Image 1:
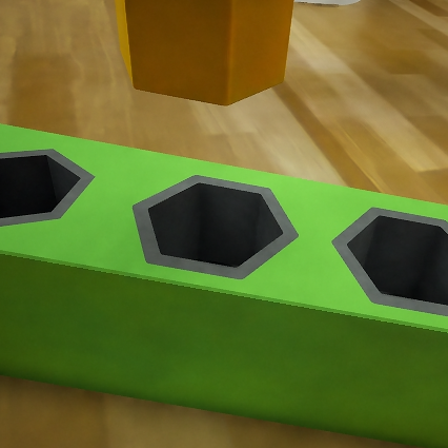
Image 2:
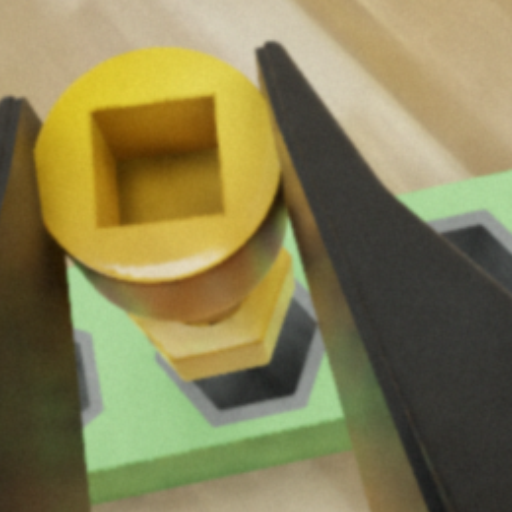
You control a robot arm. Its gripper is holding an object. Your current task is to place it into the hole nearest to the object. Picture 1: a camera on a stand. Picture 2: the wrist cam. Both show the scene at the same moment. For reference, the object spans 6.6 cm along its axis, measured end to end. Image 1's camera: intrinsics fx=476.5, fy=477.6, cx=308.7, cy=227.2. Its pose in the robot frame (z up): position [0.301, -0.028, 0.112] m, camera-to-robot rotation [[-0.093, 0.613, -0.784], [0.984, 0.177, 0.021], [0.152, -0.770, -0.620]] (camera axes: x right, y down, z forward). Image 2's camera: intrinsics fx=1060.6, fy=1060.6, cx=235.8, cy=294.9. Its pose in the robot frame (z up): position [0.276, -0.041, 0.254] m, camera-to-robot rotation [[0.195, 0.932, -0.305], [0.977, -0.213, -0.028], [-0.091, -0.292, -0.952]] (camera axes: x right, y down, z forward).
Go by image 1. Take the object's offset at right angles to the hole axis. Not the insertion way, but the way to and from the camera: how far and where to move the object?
1.6 mm farther from the camera

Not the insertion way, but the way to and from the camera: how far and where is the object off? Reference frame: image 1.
1.6 mm too close to the camera

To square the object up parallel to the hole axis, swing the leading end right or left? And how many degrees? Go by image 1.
0 degrees

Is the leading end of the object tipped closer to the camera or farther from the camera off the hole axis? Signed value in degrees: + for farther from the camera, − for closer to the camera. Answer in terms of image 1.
2

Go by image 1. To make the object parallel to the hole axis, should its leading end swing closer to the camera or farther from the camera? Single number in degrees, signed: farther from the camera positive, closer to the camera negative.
-2

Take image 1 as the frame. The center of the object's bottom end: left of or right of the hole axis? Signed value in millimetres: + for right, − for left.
-3.3
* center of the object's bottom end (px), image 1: (202, 67)
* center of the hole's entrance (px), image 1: (215, 221)
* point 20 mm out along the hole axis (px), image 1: (218, 142)
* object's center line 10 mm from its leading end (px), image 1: (203, 7)
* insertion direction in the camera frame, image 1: [-0.15, 0.77, 0.62]
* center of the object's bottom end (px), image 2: (213, 303)
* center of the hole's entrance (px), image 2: (244, 339)
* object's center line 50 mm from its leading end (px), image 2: (174, 207)
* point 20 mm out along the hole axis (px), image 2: (235, 312)
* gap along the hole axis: 35.5 mm
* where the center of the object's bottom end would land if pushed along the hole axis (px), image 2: (232, 353)
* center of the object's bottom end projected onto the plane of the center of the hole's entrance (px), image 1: (200, 225)

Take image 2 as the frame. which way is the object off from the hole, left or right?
left

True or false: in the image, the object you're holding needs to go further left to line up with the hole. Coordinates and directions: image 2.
False
